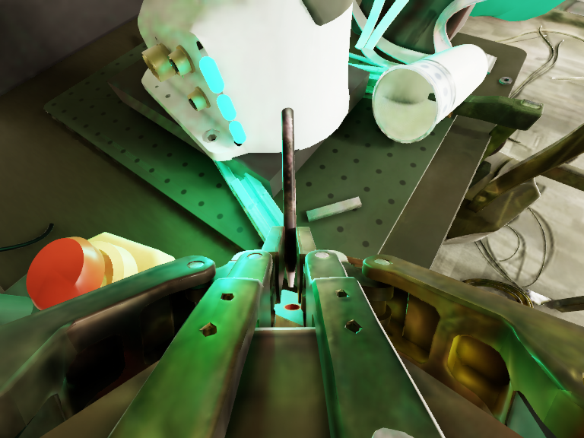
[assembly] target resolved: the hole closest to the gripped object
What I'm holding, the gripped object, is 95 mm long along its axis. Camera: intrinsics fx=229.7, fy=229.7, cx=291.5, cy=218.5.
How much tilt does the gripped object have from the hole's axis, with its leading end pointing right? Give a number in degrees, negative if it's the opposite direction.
-3.2

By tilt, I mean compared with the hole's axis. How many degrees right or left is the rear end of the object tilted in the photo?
3.2° right.

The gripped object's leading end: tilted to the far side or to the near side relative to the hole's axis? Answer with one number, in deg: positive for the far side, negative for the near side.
-0.9
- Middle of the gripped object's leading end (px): (290, 287)
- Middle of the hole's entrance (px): (292, 307)
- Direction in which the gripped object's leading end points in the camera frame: [0.02, 1.00, -0.01]
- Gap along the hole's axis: 11 mm
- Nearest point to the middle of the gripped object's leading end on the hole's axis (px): (290, 286)
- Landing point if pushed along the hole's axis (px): (292, 307)
